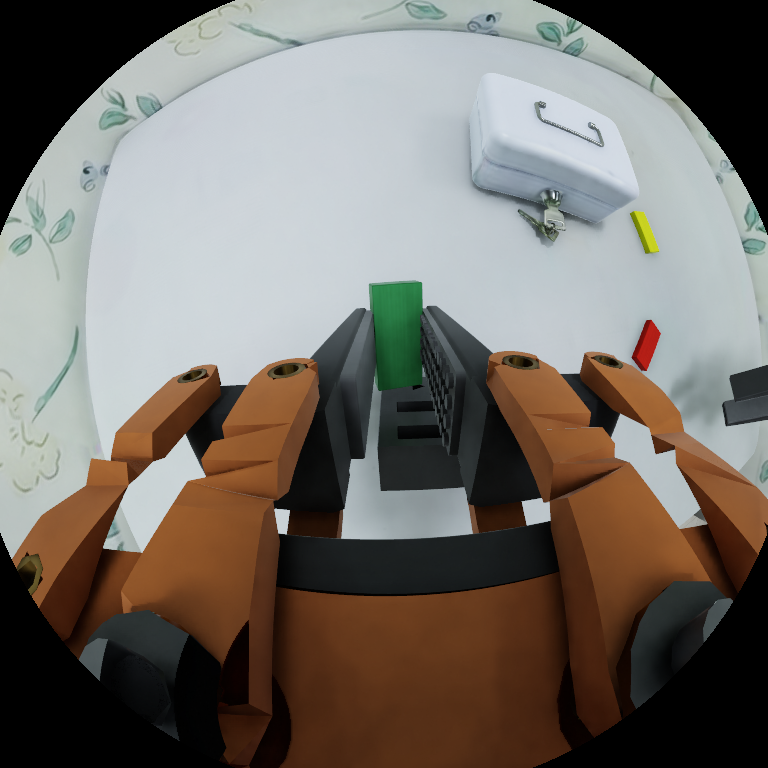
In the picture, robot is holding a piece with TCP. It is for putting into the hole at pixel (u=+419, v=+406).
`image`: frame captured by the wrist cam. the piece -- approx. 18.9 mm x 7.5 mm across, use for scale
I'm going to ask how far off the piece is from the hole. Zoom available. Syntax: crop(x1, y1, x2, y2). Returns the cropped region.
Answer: crop(300, 230, 510, 440)
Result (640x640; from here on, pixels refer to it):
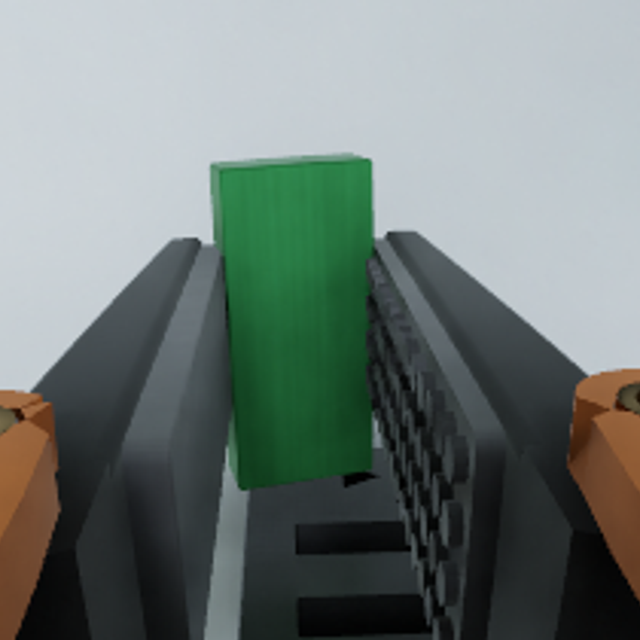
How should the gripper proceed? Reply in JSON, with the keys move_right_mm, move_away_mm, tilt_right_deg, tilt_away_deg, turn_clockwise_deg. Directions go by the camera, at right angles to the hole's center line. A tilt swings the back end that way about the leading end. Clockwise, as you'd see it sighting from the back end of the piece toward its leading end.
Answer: {"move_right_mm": 9.0, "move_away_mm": -3.2, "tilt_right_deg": 0, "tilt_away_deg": 0, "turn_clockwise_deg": 15}
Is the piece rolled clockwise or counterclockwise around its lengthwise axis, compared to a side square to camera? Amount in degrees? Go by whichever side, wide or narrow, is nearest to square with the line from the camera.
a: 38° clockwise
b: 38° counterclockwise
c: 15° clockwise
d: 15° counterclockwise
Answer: d
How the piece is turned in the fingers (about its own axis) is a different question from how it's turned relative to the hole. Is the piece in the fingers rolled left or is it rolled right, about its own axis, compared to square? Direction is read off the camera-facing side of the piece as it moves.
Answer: Right
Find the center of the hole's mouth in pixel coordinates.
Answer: (364, 537)
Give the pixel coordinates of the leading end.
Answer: (300, 469)
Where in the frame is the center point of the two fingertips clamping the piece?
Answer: (296, 319)
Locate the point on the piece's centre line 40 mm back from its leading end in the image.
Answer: (291, 179)
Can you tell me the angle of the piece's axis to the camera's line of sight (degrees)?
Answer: 62°
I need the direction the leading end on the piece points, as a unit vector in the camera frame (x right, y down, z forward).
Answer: [0.05, 0.88, 0.46]
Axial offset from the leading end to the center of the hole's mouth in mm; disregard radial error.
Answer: 9 mm
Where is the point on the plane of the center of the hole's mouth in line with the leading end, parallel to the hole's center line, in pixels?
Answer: (301, 524)
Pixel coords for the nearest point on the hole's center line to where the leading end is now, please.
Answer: (366, 481)
